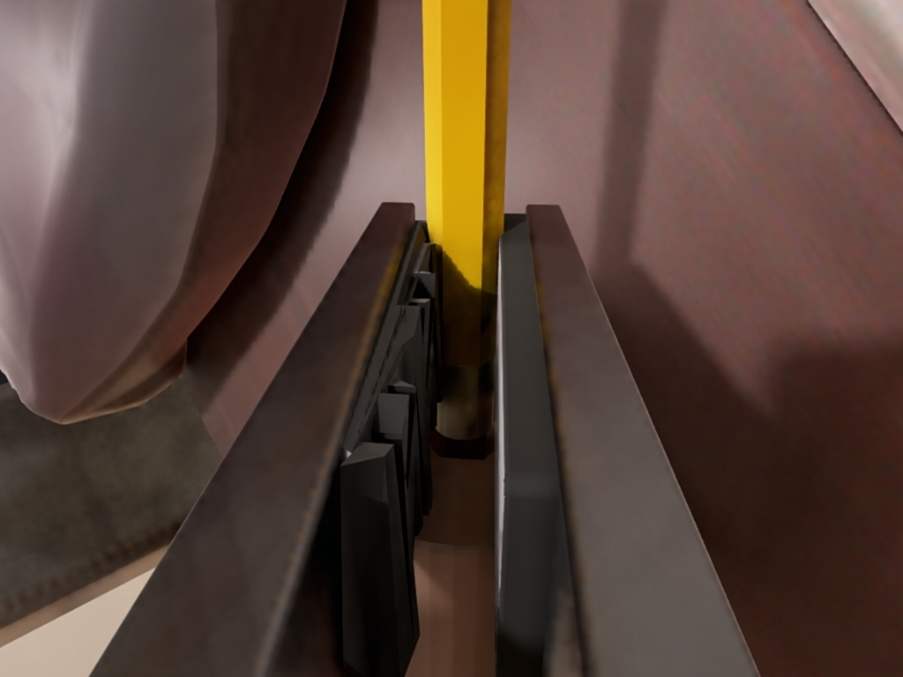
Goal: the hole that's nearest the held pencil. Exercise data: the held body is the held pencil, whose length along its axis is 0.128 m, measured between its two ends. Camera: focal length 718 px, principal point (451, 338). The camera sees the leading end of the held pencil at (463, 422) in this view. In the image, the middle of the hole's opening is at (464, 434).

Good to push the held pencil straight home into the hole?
Yes. It's lined up and straight, so guide it straight in.
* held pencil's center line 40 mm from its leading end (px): (466, 73)
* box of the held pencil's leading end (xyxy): [433, 405, 492, 439]
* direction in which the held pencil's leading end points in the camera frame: [0.00, 0.87, 0.49]
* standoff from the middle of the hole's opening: 0.0020 m
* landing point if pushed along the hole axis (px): (463, 435)
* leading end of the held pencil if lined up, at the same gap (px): (464, 421)
